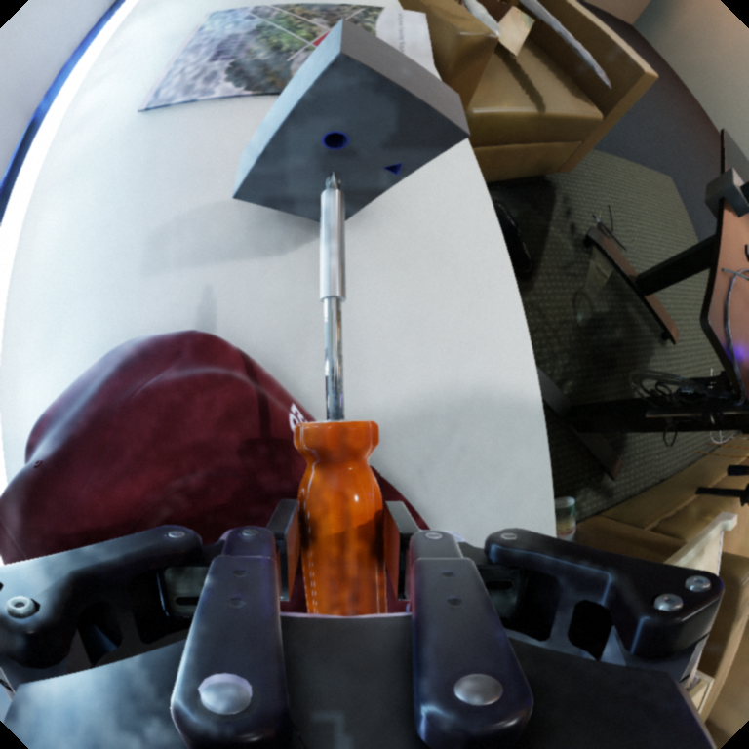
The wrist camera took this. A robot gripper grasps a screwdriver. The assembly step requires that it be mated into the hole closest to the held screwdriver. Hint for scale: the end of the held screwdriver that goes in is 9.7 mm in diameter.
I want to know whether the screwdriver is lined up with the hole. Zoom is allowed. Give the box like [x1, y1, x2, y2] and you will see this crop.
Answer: [280, 120, 400, 240]
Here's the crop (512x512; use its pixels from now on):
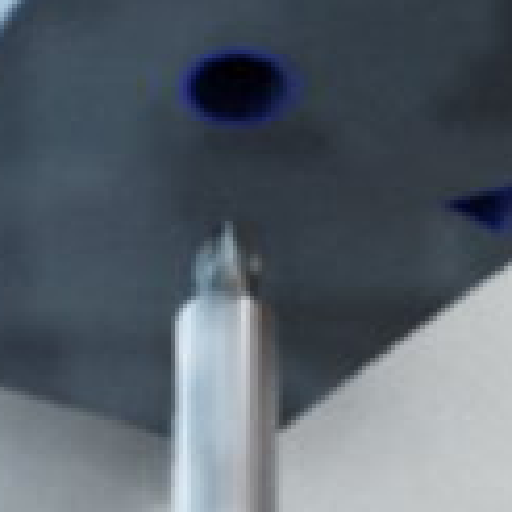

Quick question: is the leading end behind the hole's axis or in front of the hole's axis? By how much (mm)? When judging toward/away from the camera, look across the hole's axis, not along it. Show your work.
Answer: Leading end at (228, 224), hole at (237, 88)
Gap along the axis ≈ 18.3 mm
Pushed straight in, it lands at (232, 103)
Its miss has a component of 15.3 px away from the viewer
Scale that way ≈ 6.25 px/mm
Offset = 15.3 / 6.25 = 2.4 mm
=> 2.4 mm behind

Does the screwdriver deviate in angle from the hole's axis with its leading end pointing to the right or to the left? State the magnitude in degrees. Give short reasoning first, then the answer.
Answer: Leading end at (228, 224)
30 mm back along its center line: (225, 469)
If it were straight, that would be at (221, 467)
The difference has a component of 4.2 px to the right
At about 10.84 px/mm, that's 4.2 / 10.84 = 0.4 mm
Its tail end leans asin(0.4 / 30) = 1° that way, so its leading end points to the left
=> 1° left
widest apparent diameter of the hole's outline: 98 px
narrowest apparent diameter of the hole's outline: 65 px
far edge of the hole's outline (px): (236, 120)
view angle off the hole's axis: 44°
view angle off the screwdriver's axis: 50°
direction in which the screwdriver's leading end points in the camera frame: [-0.04, -0.99, 0.12]
